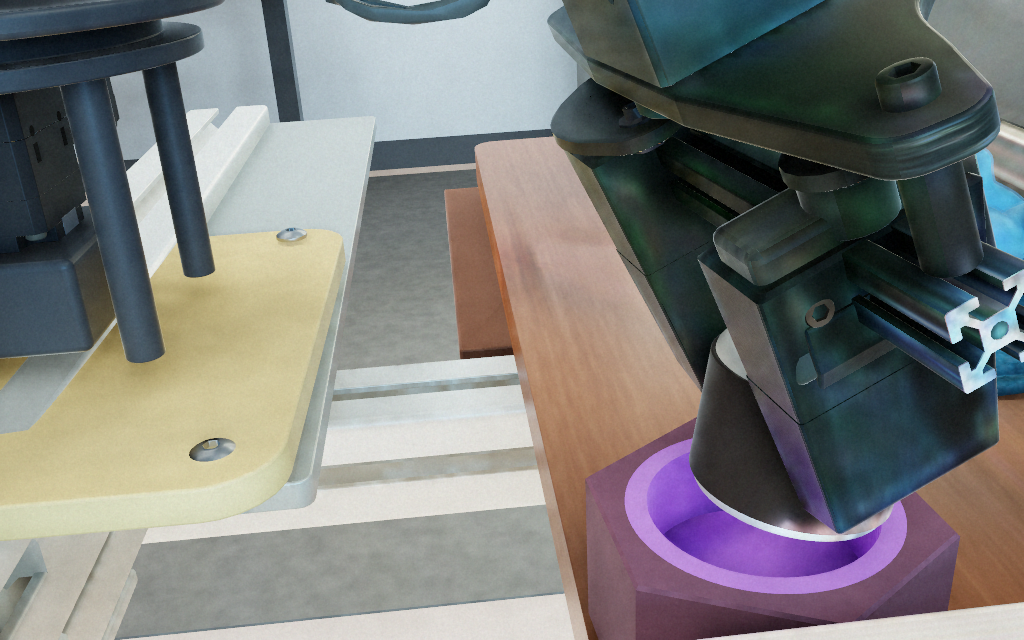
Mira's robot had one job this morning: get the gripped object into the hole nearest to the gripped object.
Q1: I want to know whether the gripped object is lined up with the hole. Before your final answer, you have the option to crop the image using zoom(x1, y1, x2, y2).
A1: zoom(514, 130, 1024, 640)
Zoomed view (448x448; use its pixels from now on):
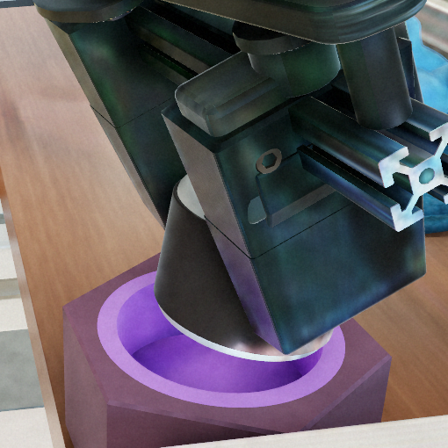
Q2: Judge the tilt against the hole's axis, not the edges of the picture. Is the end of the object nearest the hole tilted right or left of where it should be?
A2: left
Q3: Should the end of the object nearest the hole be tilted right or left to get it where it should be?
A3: right
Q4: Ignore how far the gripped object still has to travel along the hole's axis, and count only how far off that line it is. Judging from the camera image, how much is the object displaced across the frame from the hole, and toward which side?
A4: 3.7 mm toward the right
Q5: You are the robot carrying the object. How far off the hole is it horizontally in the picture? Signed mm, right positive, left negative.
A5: +3.7 mm
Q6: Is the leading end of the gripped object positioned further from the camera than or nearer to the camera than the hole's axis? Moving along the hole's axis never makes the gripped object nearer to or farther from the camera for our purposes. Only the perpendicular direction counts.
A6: nearer
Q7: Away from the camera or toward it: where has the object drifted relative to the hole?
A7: Toward it
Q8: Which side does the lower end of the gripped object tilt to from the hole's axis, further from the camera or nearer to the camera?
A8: nearer
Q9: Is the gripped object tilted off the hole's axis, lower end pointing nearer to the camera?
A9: yes
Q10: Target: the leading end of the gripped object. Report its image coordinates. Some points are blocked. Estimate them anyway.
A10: (238, 316)
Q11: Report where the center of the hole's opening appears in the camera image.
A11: (217, 327)
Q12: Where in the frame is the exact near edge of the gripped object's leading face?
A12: (237, 361)
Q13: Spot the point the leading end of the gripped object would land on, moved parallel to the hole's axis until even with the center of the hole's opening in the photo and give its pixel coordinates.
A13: (236, 335)
